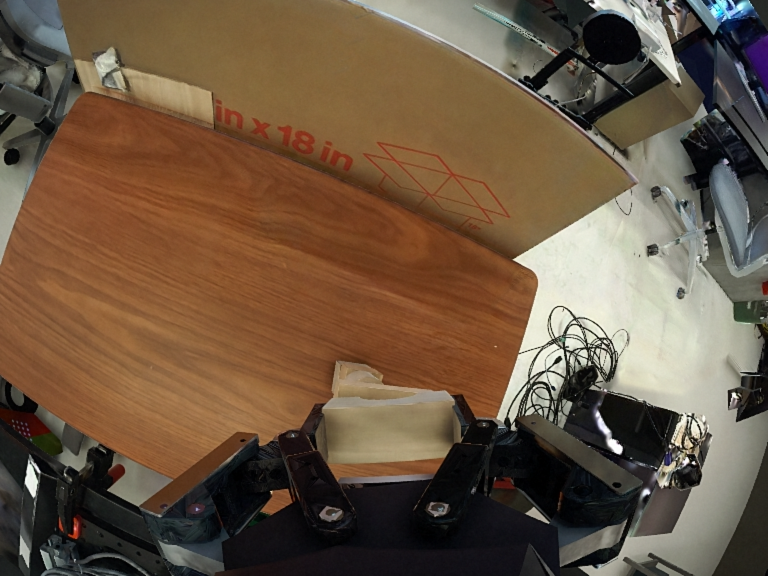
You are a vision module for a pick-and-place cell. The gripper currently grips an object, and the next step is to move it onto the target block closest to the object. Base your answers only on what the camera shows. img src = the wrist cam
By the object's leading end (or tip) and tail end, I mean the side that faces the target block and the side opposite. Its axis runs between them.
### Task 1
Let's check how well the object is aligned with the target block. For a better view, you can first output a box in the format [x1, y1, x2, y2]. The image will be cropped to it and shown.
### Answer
[230, 350, 450, 570]
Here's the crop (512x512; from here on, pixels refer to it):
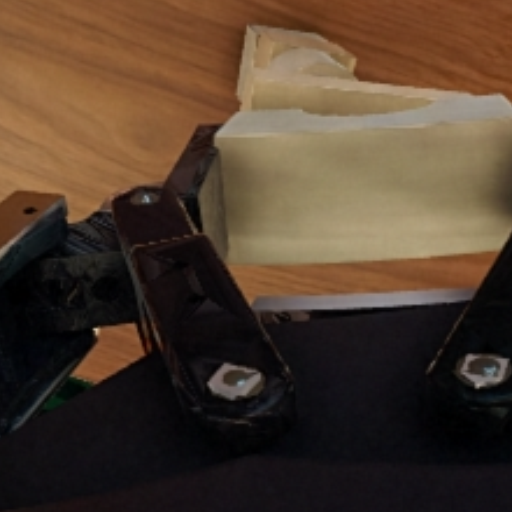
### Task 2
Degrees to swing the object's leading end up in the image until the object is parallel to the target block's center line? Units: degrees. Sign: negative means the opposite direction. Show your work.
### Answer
Leading end at (373, 163)
20 mm back along its center line: (372, 185)
If it were straight, that would be at (399, 190)
The difference has a component of 6.2 px up in the image
At about 4.45 px/mm, that's 6.2 / 4.45 = 1.4 mm
Its tail end leans asin(1.4 / 20) = 4° that way, so its leading end points down in the image
=> 4
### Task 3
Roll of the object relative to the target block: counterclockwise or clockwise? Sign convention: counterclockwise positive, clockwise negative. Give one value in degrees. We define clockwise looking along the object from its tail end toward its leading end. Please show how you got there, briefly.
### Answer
Across its leading end, its midline runs from (241, 169) to (505, 152)
Matched to the target block, that would run from (242, 140) to (503, 180)
So it's rolled about 13° counterclockwise
=> 13
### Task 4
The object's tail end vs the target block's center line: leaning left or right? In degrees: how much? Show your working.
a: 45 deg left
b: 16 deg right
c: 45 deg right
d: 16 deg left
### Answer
Leading end at (373, 163)
20 mm back along its center line: (372, 185)
If it were straight, that would be at (399, 190)
The difference has a component of 25.6 px left
At about 4.68 px/mm, that's 25.6 / 4.68 = 5.5 mm
Its tail end leans asin(5.5 / 20) = 16° that way, so its leading end points right
=> d
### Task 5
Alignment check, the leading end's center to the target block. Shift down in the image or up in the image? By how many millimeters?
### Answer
up, 0.1 mm
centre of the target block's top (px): (367, 148)
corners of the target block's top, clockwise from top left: (253, 76), (490, 102), (469, 209), (235, 192)
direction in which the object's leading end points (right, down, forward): [0.02, 0.14, 0.99]
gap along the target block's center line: 11.6 mm
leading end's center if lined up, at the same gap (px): (380, 162)
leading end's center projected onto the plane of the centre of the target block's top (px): (360, 149)
